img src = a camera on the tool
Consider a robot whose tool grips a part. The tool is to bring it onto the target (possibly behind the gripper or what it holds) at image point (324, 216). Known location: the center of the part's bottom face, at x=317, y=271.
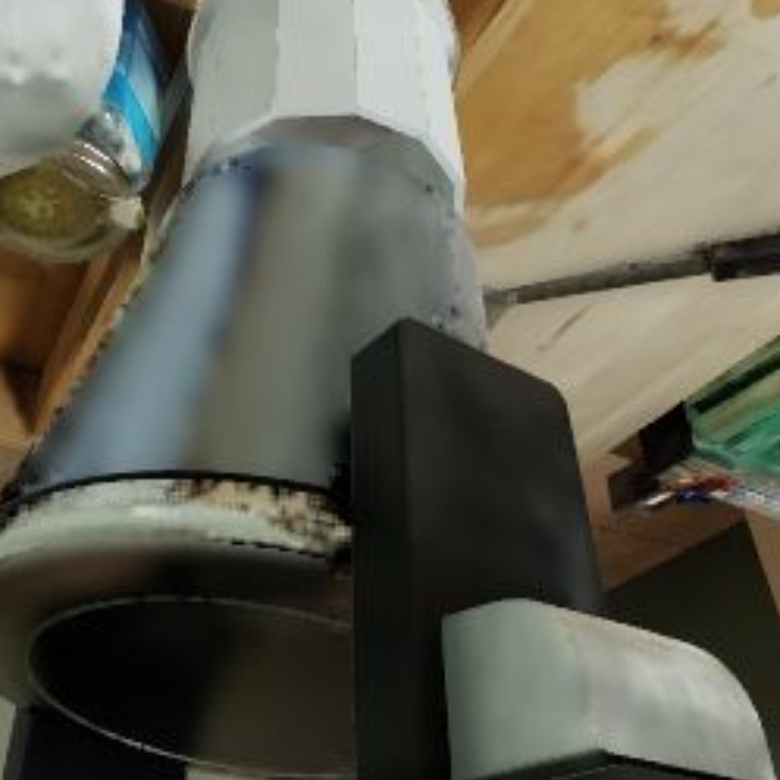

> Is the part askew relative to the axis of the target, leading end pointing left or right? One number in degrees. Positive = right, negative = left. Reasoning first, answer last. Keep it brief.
Leading end at x=317, y=271
50 mm back along its center line: x=265, y=591
If it were straight, that would be at x=317, y=607
The difference has a component of 51.7 px left
At about 8.93 px/mm, that's 51.7 / 8.93 = 5.8 mm
Its tail end leans asin(5.8 / 50) = 7° that way, so its leading end points right
Final answer: 7
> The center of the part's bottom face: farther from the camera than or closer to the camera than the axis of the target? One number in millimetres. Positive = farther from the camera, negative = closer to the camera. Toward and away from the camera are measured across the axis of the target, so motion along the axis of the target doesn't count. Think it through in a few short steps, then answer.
Leading end at x=317, y=271, target at x=324, y=216
Gap along the axis ≈ 5.3 mm
Pushed straight on, it lands at x=317, y=245
Its miss has a component of 29.3 px farther from the camera
Scale that way ≈ 4.58 px/mm
Offset = 29.3 / 4.58 = 6.4 mm
Final answer: 6.4
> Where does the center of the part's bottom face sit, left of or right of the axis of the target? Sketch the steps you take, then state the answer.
Leading end at x=317, y=271, target at x=324, y=216
Gap along the axis ≈ 5.3 mm
Pushed straight on, it lands at x=317, y=245
Its miss has a component of 7.4 px left
Scale that way ≈ 6.69 px/mm
Offset = 7.4 / 6.69 = 1.1 mm
Final answer: Left
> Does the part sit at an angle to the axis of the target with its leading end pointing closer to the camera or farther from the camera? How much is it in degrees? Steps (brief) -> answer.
If it were straight, the part would be seen about 49° from end-on
It's seen about 46° from end-on
Its tail end leans 49 - 46 = 3° closer to the camera, so its leading end points farther from the camera
Final answer: 3° farther
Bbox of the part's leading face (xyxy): [159, 142, 479, 372]
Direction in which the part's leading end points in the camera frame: [0.11, -0.71, 0.69]
